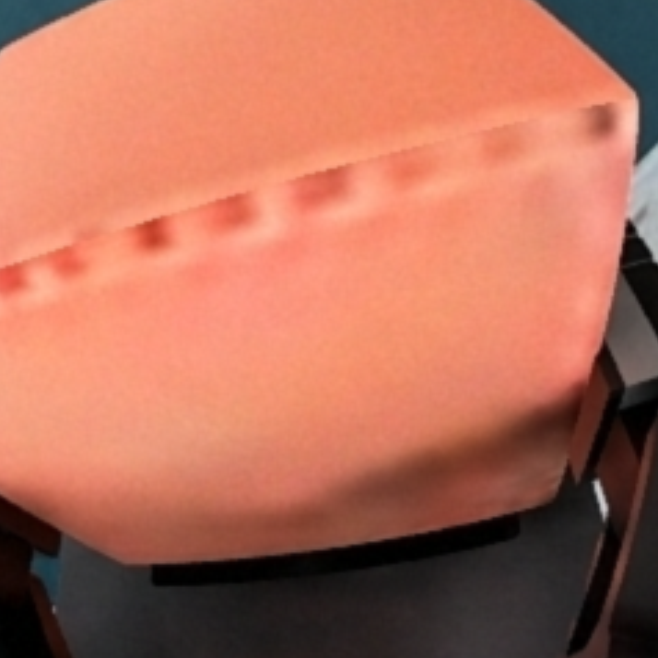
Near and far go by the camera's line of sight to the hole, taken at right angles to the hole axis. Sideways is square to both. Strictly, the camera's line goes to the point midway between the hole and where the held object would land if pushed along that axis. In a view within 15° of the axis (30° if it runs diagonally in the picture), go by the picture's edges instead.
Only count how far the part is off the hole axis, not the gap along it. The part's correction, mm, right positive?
-4.2 mm
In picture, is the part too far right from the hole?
Yes
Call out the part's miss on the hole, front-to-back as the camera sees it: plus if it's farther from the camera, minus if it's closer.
-2.8 mm
